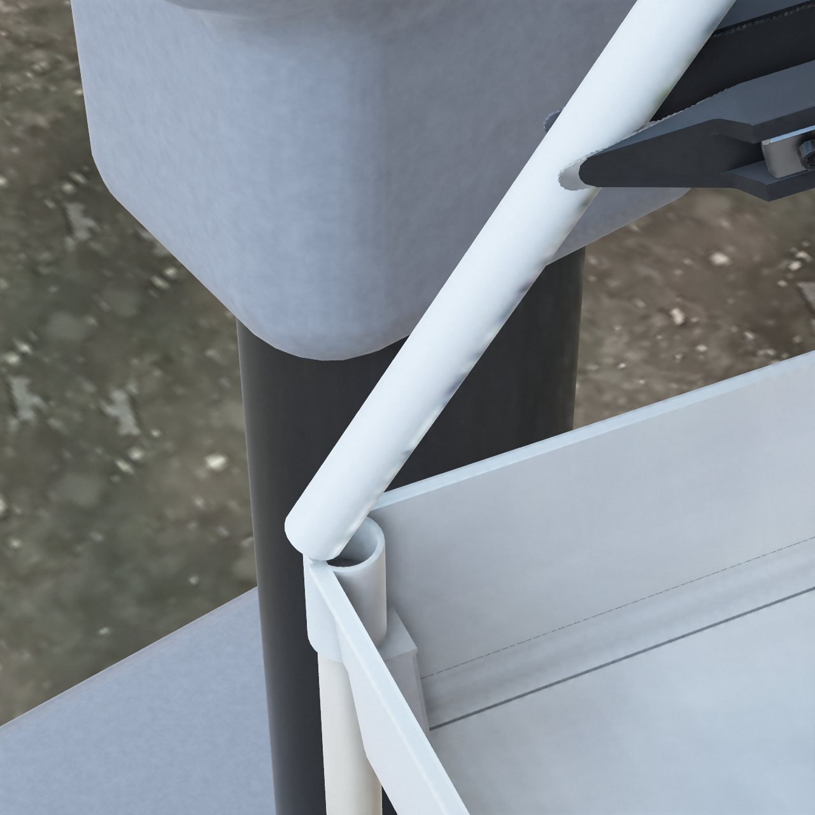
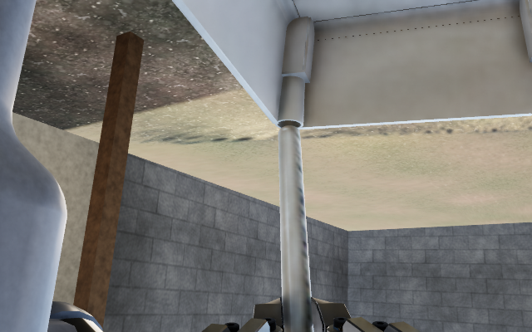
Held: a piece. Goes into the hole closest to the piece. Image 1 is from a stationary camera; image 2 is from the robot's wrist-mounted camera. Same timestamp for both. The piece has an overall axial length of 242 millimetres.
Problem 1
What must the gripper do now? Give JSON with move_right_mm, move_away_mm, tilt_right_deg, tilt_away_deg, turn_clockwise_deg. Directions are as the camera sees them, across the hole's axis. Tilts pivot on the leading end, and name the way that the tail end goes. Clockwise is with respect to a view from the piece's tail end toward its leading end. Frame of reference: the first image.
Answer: {"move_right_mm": 6.6, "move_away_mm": 0.8, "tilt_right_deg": -27, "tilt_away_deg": 2, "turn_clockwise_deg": 0}
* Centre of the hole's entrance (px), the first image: (343, 540)
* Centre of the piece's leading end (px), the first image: (313, 535)
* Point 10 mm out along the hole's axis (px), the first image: (342, 510)
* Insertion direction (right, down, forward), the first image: [0.01, 0.71, 0.70]
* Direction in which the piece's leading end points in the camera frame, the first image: [-0.45, 0.64, 0.63]
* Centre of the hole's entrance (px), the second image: (289, 124)
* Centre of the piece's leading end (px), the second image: (289, 133)
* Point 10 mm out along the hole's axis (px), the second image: (288, 139)
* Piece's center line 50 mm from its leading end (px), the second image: (291, 192)
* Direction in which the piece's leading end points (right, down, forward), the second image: [0.00, -0.74, 0.68]
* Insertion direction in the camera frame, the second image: [0.05, -0.96, 0.27]
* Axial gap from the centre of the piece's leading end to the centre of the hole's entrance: 3.3 mm
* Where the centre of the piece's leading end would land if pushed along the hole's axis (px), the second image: (289, 128)
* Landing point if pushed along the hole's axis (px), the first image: (313, 545)

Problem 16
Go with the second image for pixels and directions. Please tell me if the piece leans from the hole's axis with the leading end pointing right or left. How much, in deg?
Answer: Left, 4°

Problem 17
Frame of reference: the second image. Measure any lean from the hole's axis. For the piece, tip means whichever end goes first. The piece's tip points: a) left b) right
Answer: a
